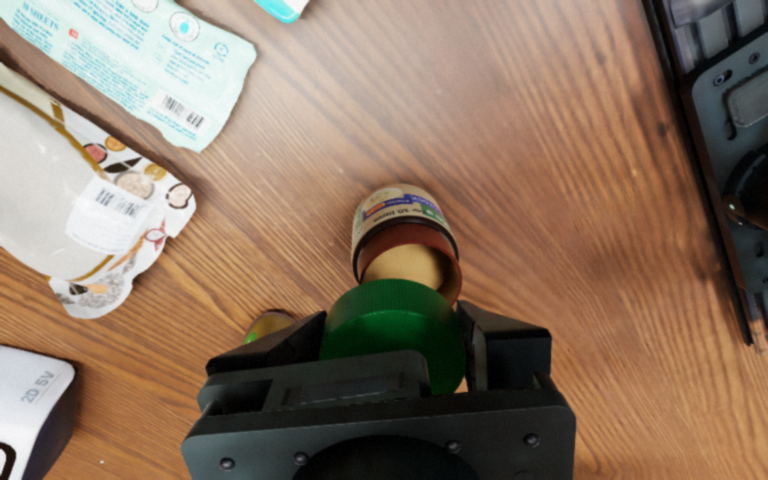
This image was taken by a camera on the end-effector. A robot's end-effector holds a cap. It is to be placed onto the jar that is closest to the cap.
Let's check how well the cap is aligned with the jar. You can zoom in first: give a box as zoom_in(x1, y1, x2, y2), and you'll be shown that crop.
zoom_in(260, 150, 540, 430)
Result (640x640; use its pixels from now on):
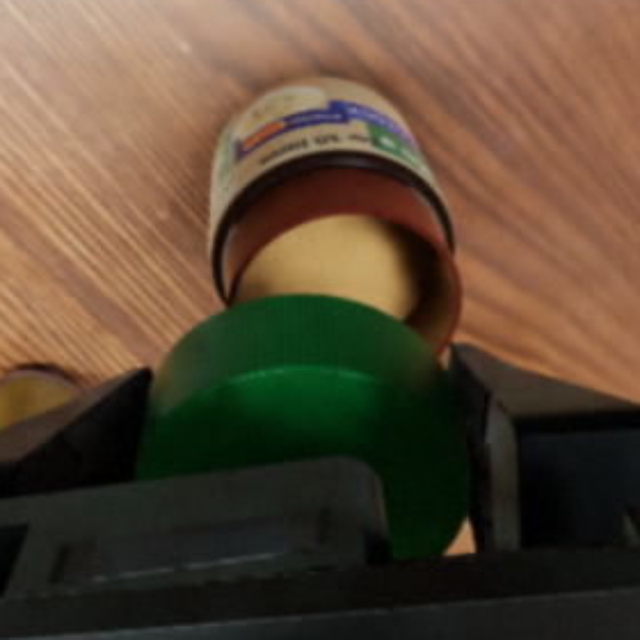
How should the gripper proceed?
Tilt the cap's back end 4° right, pivoting on its leading end. Shift the cap 14.4 mm right and 4.7 mm toward the camera. Then guide it straight on.
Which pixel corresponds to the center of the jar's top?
[344, 311]
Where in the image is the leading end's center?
[300, 420]
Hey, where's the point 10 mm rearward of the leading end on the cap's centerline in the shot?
[301, 453]
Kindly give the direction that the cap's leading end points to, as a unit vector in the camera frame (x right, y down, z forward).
[0.00, -0.48, 0.88]
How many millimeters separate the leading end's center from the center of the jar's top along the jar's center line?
30.3 mm
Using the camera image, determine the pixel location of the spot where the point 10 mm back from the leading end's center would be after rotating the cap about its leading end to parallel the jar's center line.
[304, 453]
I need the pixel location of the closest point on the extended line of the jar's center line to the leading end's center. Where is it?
[362, 394]
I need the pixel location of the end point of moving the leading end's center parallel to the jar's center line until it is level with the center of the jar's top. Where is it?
[290, 336]
